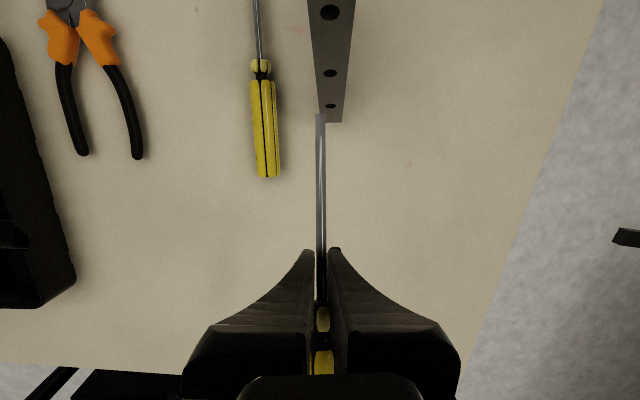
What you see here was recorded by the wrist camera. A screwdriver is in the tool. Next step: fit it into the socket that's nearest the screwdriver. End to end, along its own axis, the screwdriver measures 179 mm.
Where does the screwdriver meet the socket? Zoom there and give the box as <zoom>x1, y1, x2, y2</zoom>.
<zoom>250, 30, 400, 180</zoom>
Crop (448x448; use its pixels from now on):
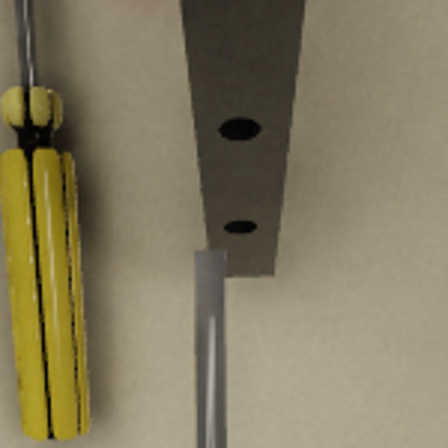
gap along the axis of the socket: 17.3 mm
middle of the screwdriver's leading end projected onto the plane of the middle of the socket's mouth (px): (208, 148)
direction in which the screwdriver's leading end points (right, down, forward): [-0.01, -1.00, 0.04]
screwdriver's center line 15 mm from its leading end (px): (210, 341)
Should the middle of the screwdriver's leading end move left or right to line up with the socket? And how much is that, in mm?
5.1 mm right
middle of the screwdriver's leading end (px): (209, 250)
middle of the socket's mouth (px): (239, 129)
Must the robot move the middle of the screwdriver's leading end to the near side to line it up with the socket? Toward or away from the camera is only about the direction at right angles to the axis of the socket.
yes
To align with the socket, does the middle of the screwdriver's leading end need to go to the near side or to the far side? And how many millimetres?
5.1 mm to the near side
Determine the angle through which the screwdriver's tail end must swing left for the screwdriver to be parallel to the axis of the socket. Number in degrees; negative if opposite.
0
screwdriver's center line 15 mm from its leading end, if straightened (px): (210, 341)
